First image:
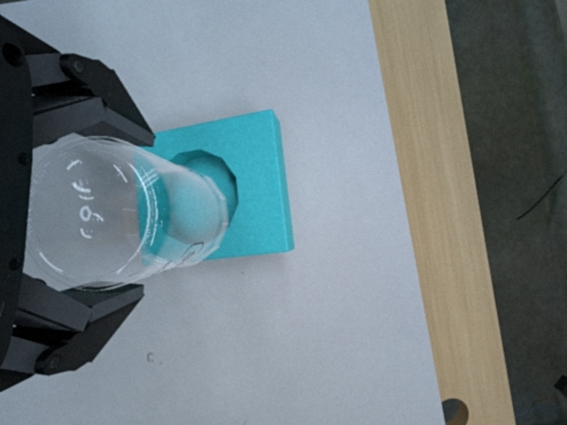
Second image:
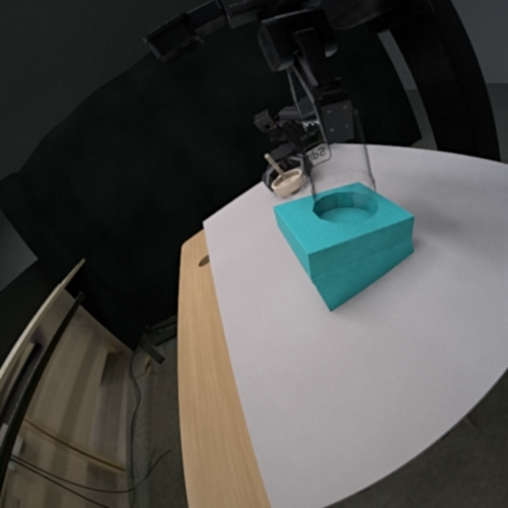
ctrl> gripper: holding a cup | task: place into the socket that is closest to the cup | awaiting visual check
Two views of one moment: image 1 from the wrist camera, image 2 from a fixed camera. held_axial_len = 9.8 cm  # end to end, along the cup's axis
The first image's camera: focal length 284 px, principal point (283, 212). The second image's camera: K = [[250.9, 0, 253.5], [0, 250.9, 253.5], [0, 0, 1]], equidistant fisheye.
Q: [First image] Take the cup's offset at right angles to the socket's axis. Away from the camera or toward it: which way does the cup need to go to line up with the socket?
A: toward

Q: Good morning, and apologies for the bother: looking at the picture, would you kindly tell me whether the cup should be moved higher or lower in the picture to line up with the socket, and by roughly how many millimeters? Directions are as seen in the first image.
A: Higher, by 17.0 mm

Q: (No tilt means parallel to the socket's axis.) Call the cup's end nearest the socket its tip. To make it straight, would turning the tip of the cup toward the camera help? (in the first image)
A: Yes
